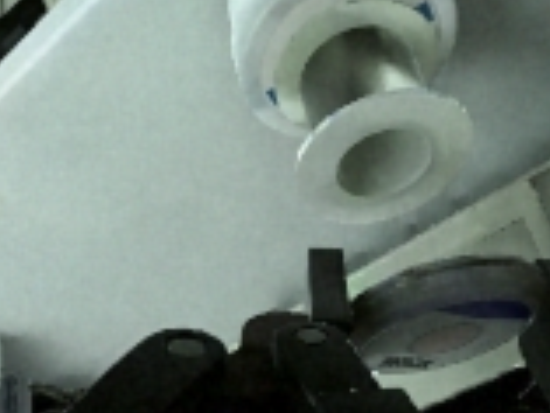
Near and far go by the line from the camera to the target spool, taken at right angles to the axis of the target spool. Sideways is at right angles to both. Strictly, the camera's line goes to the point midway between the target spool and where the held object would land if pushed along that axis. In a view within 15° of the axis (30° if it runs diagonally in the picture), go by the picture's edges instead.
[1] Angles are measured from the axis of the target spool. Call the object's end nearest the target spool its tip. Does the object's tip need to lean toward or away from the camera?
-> It needs to lean away from the camera.
